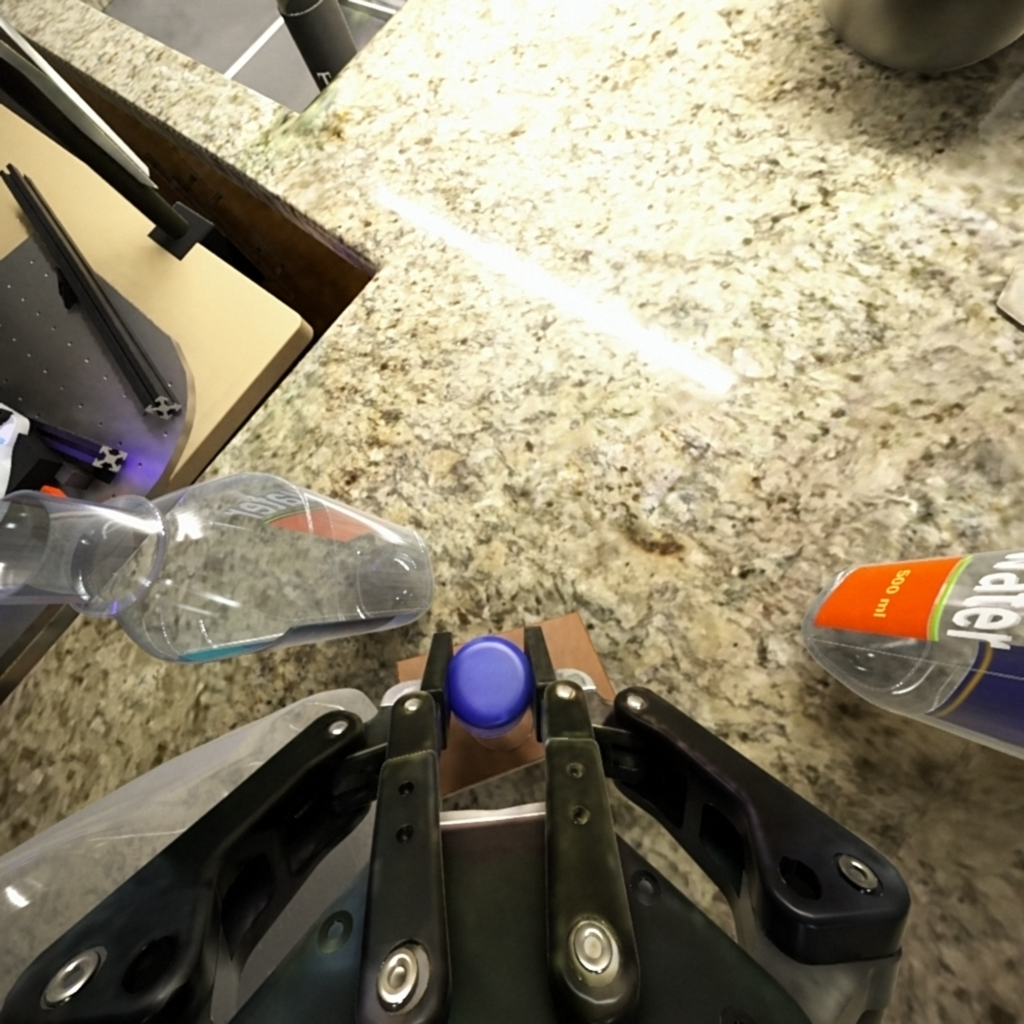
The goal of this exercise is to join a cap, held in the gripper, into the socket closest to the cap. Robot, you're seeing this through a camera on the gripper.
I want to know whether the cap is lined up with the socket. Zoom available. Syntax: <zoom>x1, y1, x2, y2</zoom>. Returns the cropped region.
<zoom>380, 610, 560, 790</zoom>
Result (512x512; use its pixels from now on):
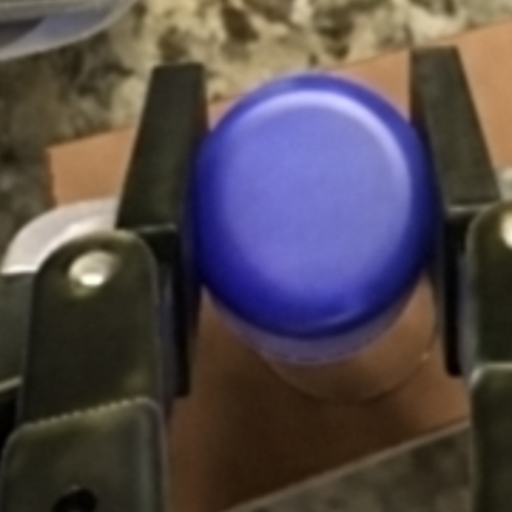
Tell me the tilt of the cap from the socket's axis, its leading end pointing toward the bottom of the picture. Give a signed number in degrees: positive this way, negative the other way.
-3
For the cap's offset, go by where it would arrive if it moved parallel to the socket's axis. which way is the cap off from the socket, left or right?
left
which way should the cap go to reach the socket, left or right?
right
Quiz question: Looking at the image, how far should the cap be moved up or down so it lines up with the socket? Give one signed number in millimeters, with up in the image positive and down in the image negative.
+0.8 mm
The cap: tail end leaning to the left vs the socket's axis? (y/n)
yes
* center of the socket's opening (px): [345, 280]
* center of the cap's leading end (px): [312, 231]
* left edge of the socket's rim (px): [242, 278]
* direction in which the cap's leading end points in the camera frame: [-0.04, 0.60, 0.80]
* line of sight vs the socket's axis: 13°
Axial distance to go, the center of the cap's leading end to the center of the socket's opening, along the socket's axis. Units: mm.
Hard to tell from nearly end-on: probably 27 to 47 mm. A side view would help.
